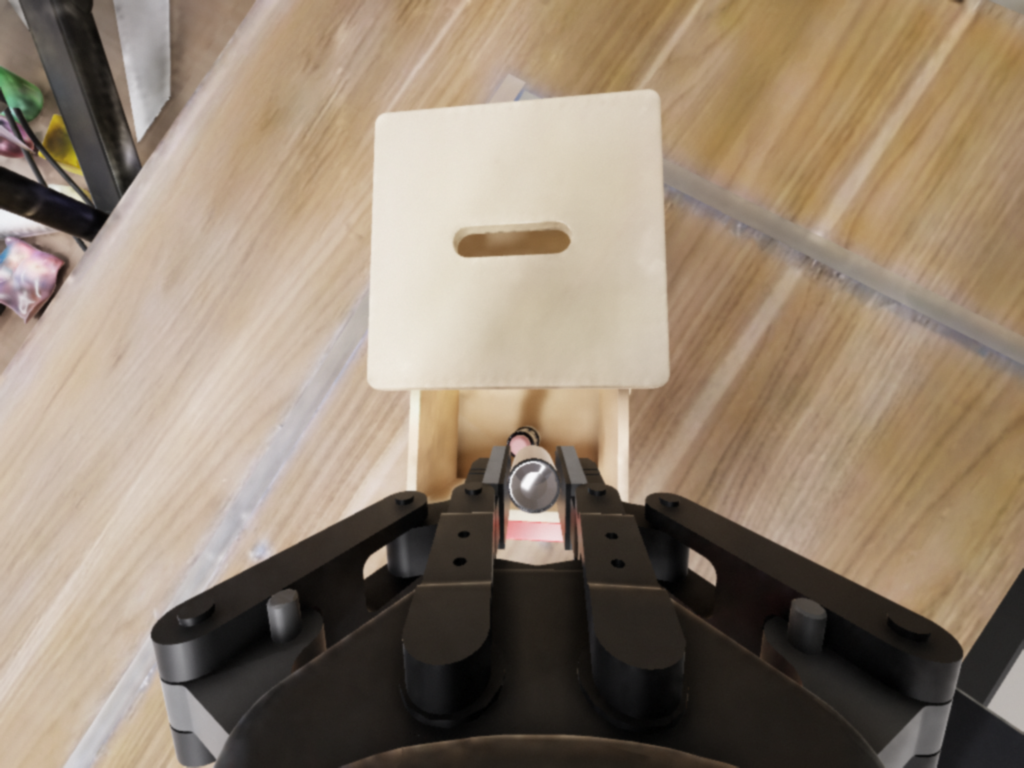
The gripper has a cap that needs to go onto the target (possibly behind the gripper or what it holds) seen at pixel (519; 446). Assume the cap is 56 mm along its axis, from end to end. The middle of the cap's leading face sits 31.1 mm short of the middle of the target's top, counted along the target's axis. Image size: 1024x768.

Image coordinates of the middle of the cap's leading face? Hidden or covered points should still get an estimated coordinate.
[532, 465]
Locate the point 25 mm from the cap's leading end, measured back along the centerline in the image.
[533, 472]
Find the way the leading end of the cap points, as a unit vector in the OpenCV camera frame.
[0.05, 0.08, 1.00]
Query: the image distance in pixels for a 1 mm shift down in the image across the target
1.8
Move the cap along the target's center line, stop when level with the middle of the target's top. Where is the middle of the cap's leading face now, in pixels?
[536, 458]
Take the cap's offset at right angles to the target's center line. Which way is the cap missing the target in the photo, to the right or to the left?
It's missing it to the right.
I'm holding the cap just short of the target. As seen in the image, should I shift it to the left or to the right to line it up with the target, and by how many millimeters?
To the left, 9.3 mm
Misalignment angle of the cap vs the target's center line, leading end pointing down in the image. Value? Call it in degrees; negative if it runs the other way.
0
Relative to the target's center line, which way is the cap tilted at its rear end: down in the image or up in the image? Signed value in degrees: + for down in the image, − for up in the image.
0
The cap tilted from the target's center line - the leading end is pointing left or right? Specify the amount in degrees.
4 deg left
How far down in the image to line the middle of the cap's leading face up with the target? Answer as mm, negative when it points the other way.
-6.7
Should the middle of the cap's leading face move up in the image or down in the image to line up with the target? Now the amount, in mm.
6.7 mm up
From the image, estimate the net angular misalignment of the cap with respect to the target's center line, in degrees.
4
